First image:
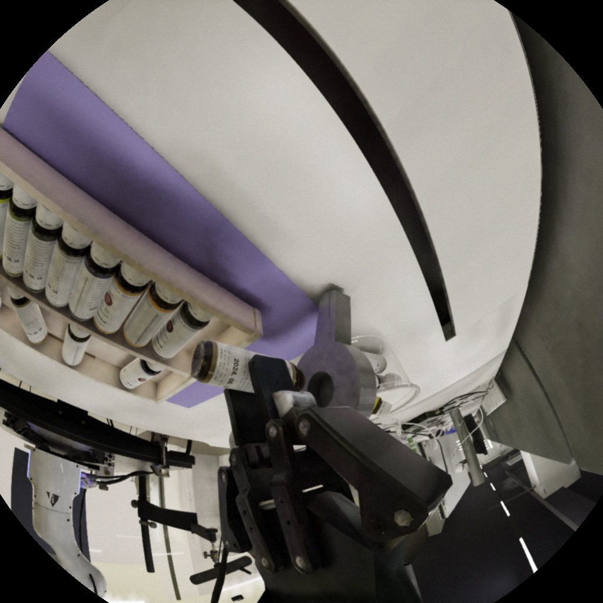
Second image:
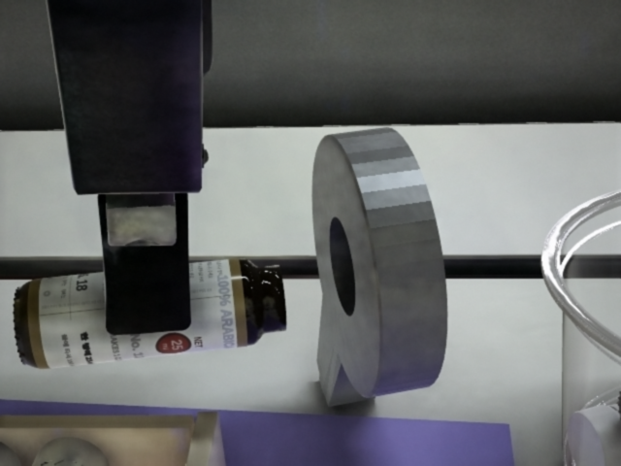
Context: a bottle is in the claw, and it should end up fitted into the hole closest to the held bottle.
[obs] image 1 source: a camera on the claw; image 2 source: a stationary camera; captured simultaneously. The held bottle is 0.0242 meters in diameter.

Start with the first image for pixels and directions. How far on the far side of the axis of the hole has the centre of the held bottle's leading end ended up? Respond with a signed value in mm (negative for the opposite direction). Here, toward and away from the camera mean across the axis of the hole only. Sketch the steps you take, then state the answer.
The first image: leading end at [296, 381], hole at [319, 390]
The second image: leading end at [282, 297], hole at [341, 266]
Let g be the gap along the axis, d the offset away from the first image's camera, and s the offset downward in the first image
s ≈ -4.6 mm
In the first image it looks 16.0 mm out along the axis: 0.75 g + 0.66 d + 0.01 s = 16.0
In the second image it looks 17.6 mm out along the axis: 0.98 g - 0.1 d - 0.18 s = 17.6
Solving: g = 17.6 mm, d = 4.4 mm
Answer: 4.4
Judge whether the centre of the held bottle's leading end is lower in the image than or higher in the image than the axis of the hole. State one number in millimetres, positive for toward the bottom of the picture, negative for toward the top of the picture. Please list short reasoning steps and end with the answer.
Leading end at [296, 381], hole at [319, 390]
Gap along the axis ≈ 17.6 mm
Pushed straight in, it lands at [316, 383]
Its miss has a component of 6.3 px toward the top of the picture
Scale that way ≈ 1.38 px/mm
Offset = 6.3 / 1.38 = 4.6 mm
Answer: -4.6
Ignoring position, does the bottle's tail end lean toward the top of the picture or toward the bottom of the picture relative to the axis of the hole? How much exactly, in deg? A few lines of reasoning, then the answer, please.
Leading end at [296, 381]
50 mm back along its center line: [230, 367]
If it were straight, that would be at [227, 369]
The difference has a component of 2.4 px toward the top of the picture
At about 1.73 px/mm, that's 2.4 / 1.73 = 1.4 mm
Its tail end leans asin(1.4 / 50) = 2° that way, so its leading end points toward the bottom of the picture
Answer: 2° up
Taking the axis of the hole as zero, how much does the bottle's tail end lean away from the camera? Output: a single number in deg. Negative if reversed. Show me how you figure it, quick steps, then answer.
If it were straight, the bottle would be seen about 54° from end-on
It's seen about 50° from end-on
Its tail end leans 54 - 50 = 4° nearer to the camera, so its leading end points further from the camera
Answer: -4
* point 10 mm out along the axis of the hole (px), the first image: [308, 389]
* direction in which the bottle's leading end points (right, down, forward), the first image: [0.74, 0.33, 0.58]
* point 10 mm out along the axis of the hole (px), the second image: [306, 271]
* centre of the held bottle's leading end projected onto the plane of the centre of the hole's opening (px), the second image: [343, 288]
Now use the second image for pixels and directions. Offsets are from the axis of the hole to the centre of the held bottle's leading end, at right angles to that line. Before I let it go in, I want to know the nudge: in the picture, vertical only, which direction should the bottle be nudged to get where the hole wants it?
Up
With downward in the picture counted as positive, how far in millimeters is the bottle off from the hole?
+6.0 mm
